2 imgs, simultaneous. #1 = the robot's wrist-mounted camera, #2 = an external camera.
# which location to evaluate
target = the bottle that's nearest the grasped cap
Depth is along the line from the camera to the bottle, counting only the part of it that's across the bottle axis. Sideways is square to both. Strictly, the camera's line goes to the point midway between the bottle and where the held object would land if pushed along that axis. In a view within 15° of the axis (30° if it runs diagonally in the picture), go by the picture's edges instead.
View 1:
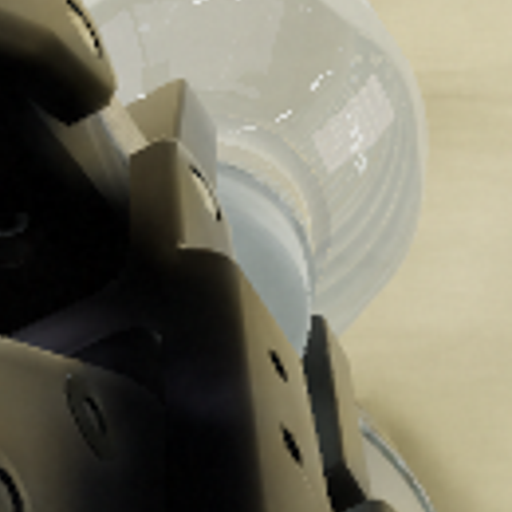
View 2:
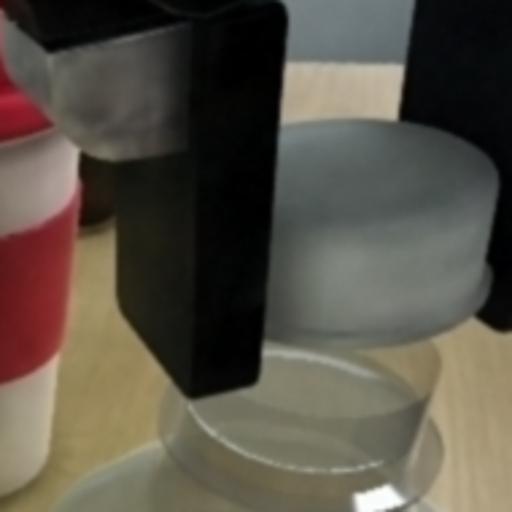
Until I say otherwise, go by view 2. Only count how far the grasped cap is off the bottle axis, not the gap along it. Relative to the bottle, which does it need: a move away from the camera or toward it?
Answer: toward
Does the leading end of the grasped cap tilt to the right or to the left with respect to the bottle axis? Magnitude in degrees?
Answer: 4 deg right
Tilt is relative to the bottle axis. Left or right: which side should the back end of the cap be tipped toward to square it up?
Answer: Right
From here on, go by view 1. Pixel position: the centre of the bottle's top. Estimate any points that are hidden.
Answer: (207,241)
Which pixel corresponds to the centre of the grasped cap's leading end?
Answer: (185,278)
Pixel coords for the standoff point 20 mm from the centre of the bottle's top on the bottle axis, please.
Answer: (204,293)
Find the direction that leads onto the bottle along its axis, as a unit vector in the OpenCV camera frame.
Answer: [0.07, -0.24, 0.97]
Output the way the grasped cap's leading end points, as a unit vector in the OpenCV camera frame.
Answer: [0.06, -0.32, 0.95]
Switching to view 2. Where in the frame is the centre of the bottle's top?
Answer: (300,398)
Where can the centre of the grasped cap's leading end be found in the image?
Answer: (326,273)
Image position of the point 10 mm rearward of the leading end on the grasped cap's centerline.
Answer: (336,186)
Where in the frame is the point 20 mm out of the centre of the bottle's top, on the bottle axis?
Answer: (334,242)
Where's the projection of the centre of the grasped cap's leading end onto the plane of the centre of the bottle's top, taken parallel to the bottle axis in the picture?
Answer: (301,387)
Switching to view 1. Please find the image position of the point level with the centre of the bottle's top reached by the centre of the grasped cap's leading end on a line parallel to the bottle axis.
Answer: (189,240)
